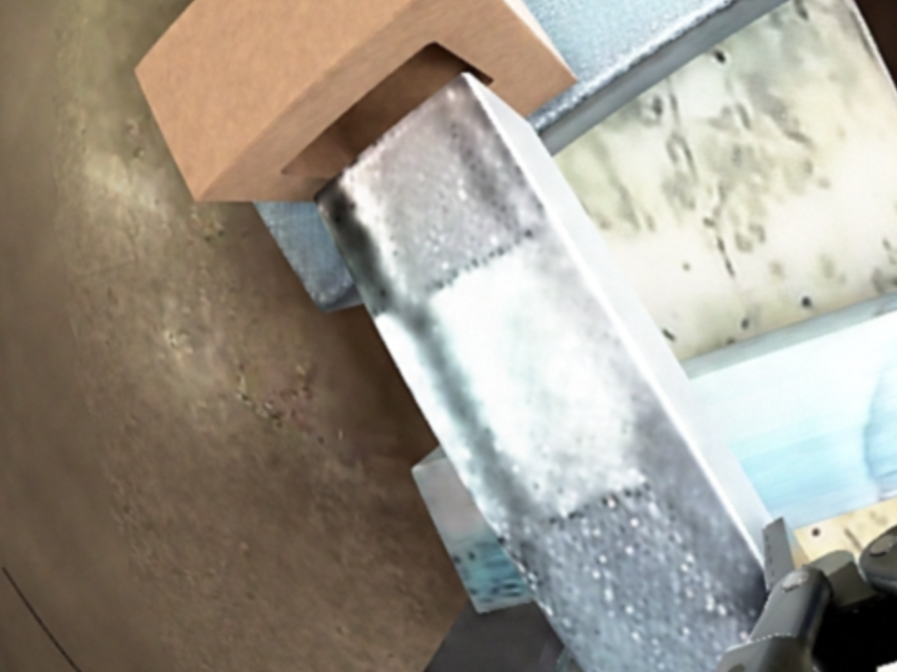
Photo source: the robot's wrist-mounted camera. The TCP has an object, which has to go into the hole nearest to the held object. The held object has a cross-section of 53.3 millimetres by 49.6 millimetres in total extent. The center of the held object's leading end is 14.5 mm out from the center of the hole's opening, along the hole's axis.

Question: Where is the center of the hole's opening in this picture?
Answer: (392, 120)

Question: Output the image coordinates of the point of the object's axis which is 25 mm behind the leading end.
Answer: (467, 226)

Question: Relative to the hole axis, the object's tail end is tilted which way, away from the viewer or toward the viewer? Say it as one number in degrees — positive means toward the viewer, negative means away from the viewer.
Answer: 9.9

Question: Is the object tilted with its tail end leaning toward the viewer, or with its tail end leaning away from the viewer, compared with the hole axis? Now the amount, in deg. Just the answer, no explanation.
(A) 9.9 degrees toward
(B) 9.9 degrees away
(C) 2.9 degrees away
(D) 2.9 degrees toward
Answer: A

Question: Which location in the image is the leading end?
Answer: (428, 157)

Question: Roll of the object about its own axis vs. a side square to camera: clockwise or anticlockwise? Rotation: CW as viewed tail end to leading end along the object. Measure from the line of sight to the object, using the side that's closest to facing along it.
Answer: Anticlockwise

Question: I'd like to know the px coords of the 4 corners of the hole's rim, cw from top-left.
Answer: (277, 174), (432, 39), (495, 80), (365, 182)

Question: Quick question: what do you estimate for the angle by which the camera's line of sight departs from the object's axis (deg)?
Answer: 62.0 degrees

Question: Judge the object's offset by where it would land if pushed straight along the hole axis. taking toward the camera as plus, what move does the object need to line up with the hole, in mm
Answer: +3 mm

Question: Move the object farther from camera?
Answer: No

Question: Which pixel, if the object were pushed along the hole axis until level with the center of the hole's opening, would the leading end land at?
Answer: (404, 118)

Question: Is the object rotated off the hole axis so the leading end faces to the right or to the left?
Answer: Right

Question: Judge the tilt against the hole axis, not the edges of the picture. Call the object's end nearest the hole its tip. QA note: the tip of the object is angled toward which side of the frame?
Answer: Right

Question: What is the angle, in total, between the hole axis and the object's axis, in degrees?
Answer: 10.2 degrees
